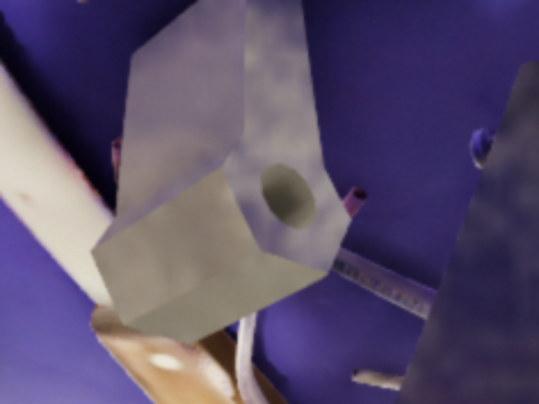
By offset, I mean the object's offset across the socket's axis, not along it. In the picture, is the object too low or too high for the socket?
It's too low in the picture.
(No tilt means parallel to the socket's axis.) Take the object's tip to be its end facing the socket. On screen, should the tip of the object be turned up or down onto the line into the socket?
down
